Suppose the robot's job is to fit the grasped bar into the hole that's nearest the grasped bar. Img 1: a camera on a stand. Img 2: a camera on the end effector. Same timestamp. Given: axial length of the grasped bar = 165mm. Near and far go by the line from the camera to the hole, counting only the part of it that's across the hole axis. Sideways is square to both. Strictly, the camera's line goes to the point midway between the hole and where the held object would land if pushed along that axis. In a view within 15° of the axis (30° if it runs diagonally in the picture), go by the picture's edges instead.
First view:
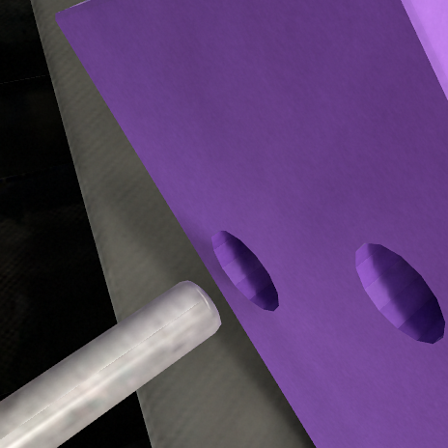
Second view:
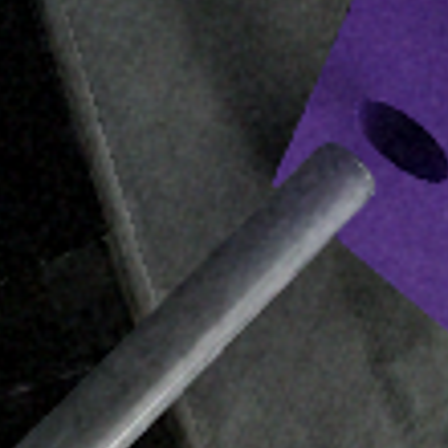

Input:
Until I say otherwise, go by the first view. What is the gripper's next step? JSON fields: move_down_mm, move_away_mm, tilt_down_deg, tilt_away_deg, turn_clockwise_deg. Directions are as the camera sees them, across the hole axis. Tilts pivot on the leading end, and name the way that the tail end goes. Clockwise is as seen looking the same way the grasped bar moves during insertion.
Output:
{"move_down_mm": -0.3, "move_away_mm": -3.2, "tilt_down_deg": 2, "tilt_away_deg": -3, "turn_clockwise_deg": 0}
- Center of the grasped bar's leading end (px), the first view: [206, 301]
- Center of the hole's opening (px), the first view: [244, 271]
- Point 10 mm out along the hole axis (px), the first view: [186, 313]
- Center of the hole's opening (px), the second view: [401, 141]
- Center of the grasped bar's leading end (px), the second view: [352, 163]
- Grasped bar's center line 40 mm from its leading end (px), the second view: [127, 390]
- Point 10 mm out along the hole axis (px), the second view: [353, 198]
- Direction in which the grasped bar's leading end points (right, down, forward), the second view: [0.70, -0.66, 0.26]
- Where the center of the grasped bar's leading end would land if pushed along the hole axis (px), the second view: [380, 130]
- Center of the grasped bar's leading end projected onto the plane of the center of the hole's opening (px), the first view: [240, 277]
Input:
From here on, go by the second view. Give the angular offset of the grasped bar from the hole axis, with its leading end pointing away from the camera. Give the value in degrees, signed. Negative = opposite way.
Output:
0.9
